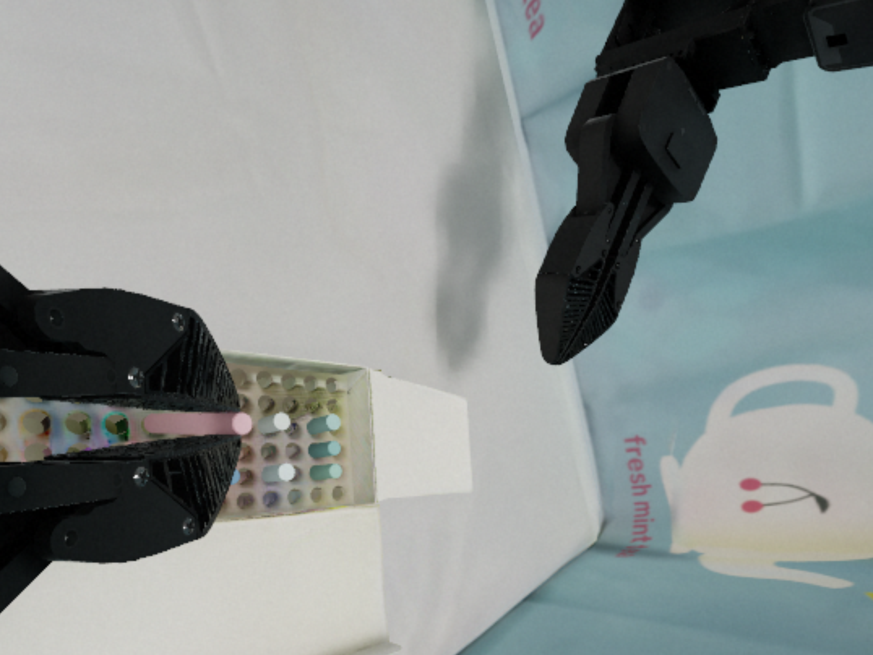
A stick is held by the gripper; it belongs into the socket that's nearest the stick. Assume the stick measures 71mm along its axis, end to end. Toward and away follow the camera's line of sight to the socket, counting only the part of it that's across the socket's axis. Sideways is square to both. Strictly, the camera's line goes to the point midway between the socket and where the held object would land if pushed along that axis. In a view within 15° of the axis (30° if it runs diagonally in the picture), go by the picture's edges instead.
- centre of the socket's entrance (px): [151, 425]
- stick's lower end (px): [154, 423]
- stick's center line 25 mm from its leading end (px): [181, 423]
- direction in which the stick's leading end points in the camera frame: [-0.78, -0.04, 0.62]
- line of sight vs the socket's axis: 16.7 deg
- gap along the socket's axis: 4.8 mm
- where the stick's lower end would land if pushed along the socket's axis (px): [151, 424]
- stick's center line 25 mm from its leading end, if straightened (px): [172, 416]
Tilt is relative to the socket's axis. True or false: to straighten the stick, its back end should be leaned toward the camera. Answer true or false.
true
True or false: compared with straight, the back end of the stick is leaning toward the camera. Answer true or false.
false
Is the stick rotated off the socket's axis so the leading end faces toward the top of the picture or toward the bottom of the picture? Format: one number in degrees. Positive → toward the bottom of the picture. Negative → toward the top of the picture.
-9.1
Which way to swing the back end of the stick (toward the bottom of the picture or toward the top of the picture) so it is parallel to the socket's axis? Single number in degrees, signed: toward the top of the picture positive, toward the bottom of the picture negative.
9.1
